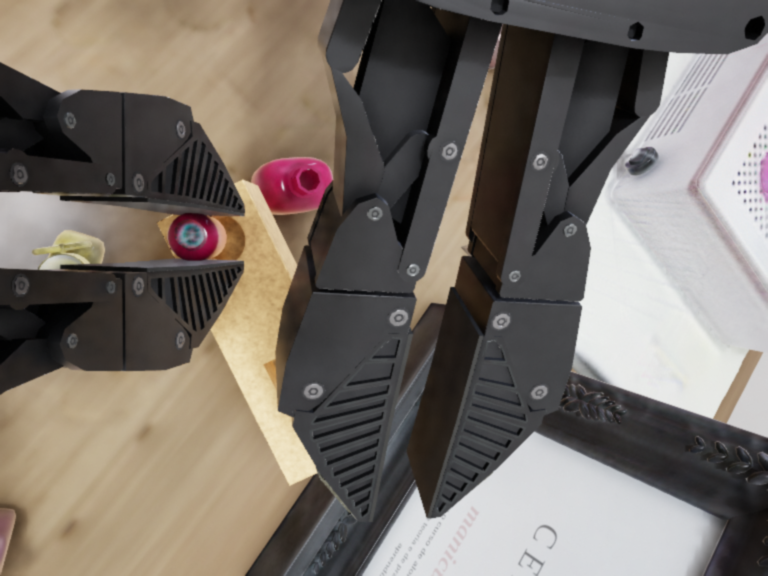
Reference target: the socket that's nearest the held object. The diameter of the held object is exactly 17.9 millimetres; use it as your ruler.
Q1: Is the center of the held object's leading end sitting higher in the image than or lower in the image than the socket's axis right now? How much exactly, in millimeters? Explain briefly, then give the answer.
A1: Leading end at (204, 237), socket at (220, 240)
Gap along the axis ≈ 5.4 mm
Pushed straight in, it lands at (208, 237)
Its miss has a component of 2.4 px up in the image
Scale that way ≈ 2.38 px/mm
Offset = 2.4 / 2.38 = 1.0 mm
Answer: 1.0 mm higher
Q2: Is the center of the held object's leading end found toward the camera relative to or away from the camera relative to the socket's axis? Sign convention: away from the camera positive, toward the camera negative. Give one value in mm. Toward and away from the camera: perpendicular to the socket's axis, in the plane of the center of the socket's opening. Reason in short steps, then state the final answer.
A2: Leading end at (204, 237), socket at (220, 240)
Gap along the axis ≈ 5.4 mm
Pushed straight in, it lands at (208, 237)
Its miss has a component of 11.8 px away from the camera
Scale that way ≈ 2.35 px/mm
Offset = 11.8 / 2.35 = 5.0 mm
Answer: 5.0
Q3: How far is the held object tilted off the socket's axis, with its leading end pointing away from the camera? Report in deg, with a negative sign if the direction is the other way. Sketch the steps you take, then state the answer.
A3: Leading end at (204, 237)
30 mm back along its center line: (194, 237)
If it were straight, that would be at (174, 236)
The difference has a component of 18.9 px toward the camera
At about 2.75 px/mm, that's 18.9 / 2.75 = 6.9 mm
Its rear end leans asin(6.9 / 30) = 13° that way, so its leading end points away from the camera
Answer: 13
